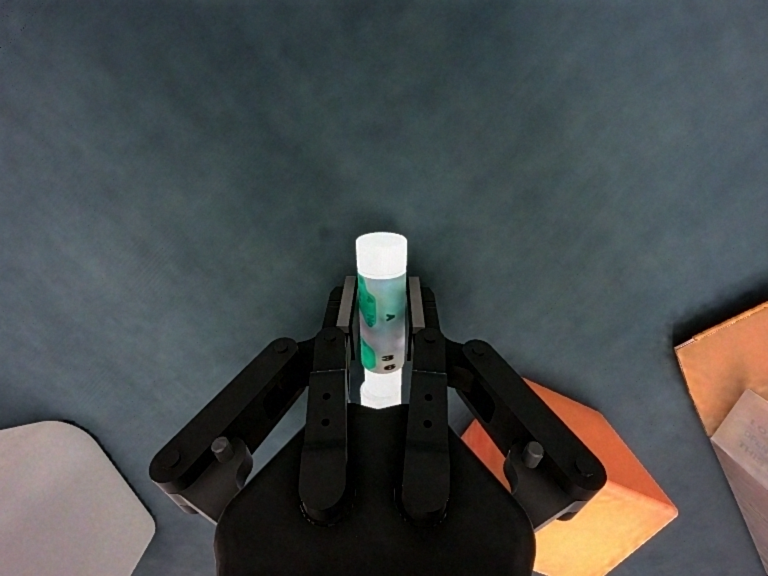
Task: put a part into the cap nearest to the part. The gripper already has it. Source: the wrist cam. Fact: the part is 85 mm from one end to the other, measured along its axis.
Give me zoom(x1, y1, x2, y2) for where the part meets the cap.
zoom(280, 230, 490, 440)
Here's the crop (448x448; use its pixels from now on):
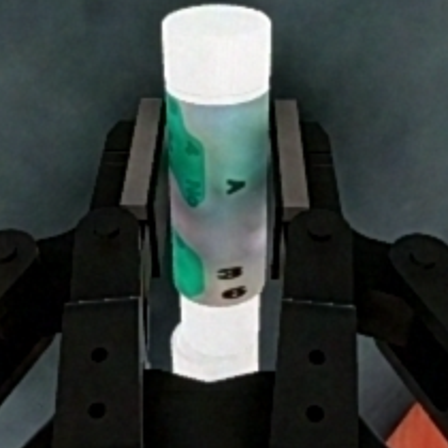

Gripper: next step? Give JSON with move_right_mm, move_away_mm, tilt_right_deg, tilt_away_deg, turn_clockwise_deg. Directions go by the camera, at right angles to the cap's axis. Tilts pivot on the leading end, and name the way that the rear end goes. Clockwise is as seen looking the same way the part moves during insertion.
{"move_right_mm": -1.7, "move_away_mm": 4.8, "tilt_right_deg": -1, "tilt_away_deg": 4, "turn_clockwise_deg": 0}
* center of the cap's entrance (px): (214, 337)
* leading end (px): (220, 328)
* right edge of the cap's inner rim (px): (251, 335)
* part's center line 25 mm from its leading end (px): (219, 250)
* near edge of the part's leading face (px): (221, 356)
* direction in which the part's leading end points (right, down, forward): [0.01, 0.90, 0.43]
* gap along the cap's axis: 6.5 mm
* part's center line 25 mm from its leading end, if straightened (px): (217, 247)
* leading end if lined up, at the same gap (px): (213, 317)
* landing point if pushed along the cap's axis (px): (221, 348)
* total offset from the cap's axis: 5.1 mm
